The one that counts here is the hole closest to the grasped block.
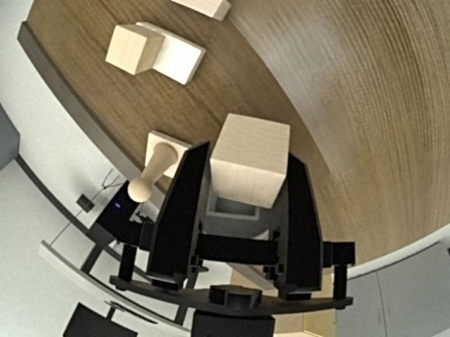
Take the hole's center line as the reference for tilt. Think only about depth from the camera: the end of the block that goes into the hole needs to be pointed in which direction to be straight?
Away from the camera
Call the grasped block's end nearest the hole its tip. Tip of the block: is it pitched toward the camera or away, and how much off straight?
Toward, 8.2°
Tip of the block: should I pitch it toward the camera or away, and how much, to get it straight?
Away, 8.2°
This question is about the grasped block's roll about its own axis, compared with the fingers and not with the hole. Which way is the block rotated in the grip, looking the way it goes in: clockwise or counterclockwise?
clockwise
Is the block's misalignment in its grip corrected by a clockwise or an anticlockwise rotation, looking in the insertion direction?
Anticlockwise
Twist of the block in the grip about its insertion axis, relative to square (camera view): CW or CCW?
CW
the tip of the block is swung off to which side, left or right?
left
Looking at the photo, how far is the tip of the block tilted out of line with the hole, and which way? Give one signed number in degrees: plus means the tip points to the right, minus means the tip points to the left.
-10.3°
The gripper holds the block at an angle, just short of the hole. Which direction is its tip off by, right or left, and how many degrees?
Left, 10.3 degrees
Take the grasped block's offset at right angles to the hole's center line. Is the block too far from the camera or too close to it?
Too close to the camera, by 5.4 mm.
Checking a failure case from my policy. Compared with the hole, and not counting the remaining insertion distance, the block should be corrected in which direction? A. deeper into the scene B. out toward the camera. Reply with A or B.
A
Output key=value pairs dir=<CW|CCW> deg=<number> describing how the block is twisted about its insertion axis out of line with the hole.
dir=CW deg=5.7
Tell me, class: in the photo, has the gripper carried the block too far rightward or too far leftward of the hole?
It has carried it too far rightward.
